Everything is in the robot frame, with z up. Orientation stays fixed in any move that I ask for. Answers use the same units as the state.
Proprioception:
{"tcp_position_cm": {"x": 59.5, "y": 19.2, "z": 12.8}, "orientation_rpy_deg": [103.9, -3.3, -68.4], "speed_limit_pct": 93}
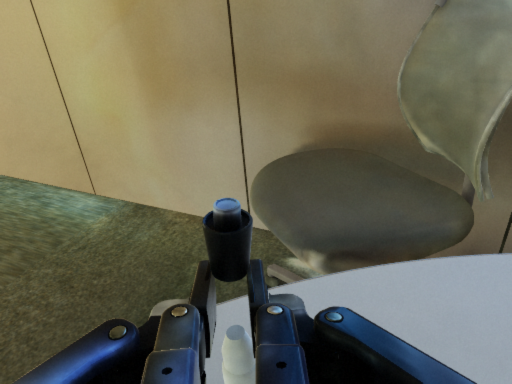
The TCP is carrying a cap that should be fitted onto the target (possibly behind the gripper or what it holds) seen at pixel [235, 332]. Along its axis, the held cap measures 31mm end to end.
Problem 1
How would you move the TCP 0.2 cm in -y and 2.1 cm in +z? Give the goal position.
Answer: {"x": 59.5, "y": 19.0, "z": 14.9}
